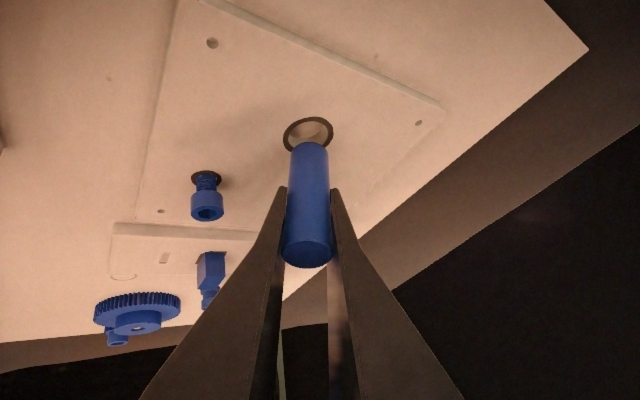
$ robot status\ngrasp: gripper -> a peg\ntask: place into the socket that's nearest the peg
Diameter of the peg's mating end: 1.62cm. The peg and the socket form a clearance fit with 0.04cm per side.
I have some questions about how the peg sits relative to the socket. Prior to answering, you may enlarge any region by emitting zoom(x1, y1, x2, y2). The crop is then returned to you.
zoom(220, 70, 430, 280)
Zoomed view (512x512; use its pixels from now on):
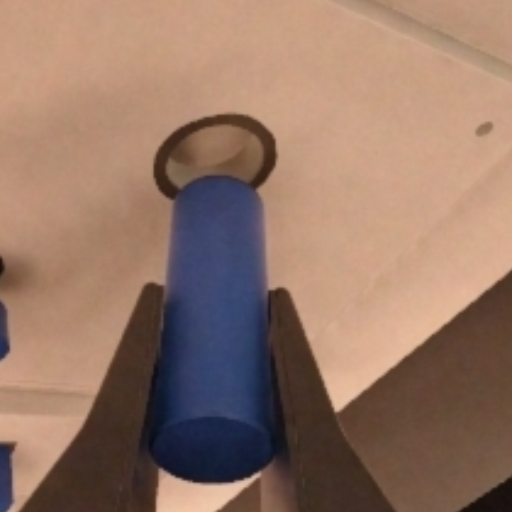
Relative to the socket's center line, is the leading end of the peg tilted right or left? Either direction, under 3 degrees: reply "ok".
right
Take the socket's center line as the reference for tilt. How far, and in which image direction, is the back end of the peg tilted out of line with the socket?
10° to the left
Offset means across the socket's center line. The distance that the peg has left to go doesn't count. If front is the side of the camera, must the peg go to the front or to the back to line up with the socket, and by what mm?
To the front, 5 mm.
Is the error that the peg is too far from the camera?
Yes
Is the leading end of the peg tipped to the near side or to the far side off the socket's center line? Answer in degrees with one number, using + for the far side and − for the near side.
13
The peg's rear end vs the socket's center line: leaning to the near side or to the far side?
near side
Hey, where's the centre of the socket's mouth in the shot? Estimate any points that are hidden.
[215, 163]
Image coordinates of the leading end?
[218, 211]
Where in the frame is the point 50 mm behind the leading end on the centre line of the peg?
[213, 453]
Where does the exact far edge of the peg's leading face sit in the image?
[226, 246]
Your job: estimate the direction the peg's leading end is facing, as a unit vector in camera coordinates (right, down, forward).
[-0.01, -0.72, 0.70]
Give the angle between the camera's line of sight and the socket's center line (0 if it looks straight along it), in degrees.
46 degrees
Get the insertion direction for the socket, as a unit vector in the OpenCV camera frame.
[-0.23, -0.82, 0.53]
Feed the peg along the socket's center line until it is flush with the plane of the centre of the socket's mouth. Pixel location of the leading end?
[211, 187]
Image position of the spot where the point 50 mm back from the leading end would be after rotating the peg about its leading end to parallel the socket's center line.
[293, 479]
